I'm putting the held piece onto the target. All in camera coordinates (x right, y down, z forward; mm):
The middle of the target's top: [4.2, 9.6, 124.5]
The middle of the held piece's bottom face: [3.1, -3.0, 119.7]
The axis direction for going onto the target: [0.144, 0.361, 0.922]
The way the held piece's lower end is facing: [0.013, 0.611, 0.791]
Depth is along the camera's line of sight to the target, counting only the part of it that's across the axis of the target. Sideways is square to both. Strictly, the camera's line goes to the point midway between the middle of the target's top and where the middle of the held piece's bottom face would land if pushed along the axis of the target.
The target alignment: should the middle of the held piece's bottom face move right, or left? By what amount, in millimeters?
left, 3.3 mm

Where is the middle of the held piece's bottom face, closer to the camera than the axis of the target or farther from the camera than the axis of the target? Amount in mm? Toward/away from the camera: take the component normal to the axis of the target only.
farther, 9.4 mm

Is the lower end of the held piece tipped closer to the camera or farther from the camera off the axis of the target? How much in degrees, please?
closer, 14°

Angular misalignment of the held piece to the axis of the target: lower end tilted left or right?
left
